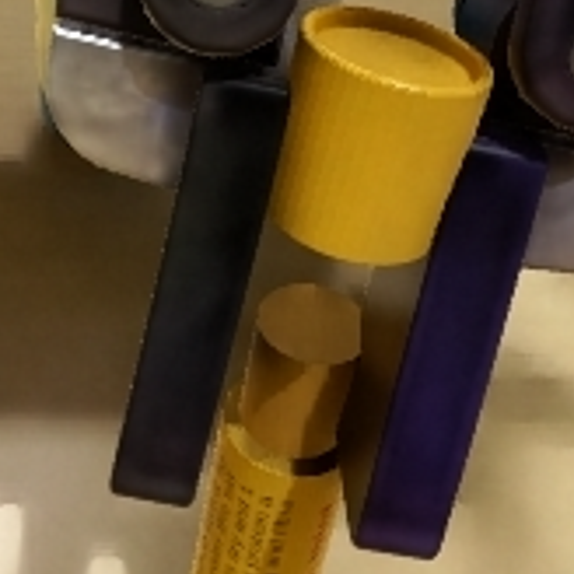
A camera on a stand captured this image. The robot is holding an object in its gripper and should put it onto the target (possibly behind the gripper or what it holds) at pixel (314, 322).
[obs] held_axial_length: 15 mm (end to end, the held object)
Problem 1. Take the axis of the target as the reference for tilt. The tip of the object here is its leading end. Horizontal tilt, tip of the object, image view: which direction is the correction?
Right
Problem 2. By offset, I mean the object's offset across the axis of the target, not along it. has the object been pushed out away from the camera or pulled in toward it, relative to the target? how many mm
pulled in toward the camera, 8 mm
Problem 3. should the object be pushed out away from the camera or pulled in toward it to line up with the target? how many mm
pushed out away from the camera, 8 mm
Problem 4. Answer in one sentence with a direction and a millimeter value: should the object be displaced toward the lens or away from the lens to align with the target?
It should be displaced 8 mm away from the lens.
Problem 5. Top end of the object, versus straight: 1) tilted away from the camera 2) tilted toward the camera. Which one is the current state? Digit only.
1
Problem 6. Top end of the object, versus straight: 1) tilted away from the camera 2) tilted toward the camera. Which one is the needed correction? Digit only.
2
